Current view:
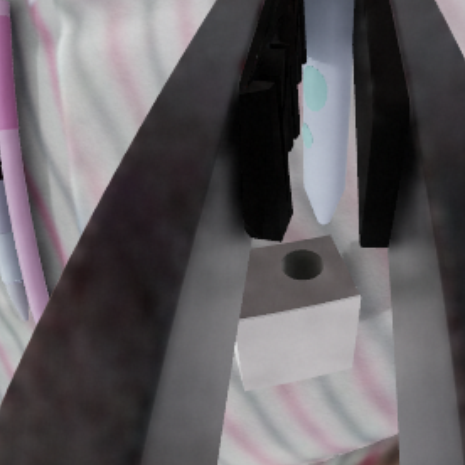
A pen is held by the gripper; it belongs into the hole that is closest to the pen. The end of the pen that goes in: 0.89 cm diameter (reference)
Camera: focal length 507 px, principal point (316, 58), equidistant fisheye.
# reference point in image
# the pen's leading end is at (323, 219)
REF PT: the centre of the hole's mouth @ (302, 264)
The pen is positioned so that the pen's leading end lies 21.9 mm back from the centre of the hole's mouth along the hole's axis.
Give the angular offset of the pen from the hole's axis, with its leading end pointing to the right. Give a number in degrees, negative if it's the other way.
1

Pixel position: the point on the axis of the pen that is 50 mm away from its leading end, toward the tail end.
(328, 29)

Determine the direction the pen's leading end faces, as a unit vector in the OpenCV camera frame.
[-0.01, 0.85, 0.53]

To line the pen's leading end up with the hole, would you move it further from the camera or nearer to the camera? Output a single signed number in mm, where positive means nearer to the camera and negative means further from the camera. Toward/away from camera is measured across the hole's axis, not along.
-6.1

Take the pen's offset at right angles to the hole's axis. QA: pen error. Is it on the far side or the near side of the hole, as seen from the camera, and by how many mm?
Near side, 6.1 mm

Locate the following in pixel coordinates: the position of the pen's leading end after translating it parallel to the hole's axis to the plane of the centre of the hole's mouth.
(321, 281)

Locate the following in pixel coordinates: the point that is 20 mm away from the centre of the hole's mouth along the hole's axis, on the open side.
(302, 208)

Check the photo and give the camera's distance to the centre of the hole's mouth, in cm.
13.9 cm

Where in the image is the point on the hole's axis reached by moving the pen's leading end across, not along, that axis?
(302, 202)

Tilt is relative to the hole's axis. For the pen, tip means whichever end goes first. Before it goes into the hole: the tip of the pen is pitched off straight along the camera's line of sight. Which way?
Away from the lens

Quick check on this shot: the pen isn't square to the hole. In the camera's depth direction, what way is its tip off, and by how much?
Away from the camera, 9°

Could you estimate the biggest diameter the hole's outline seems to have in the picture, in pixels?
43 px

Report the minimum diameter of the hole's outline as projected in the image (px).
30 px
